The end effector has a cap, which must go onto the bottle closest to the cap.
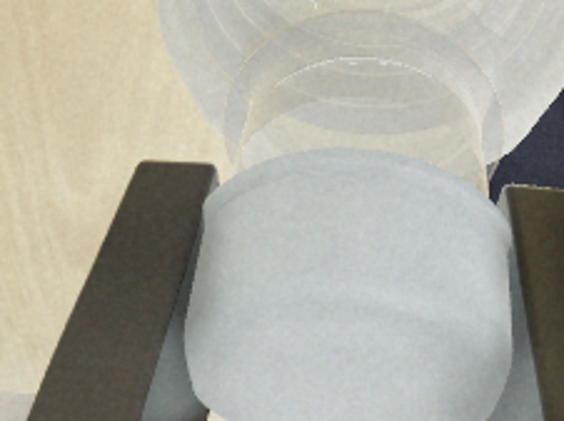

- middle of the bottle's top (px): (361, 161)
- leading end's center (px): (351, 268)
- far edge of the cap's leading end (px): (346, 353)
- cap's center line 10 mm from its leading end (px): (345, 366)
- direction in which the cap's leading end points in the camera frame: [0.05, -0.82, 0.56]
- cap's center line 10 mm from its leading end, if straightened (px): (345, 359)
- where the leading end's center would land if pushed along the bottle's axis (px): (359, 161)
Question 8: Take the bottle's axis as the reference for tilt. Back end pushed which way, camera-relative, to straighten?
Toward the camera.
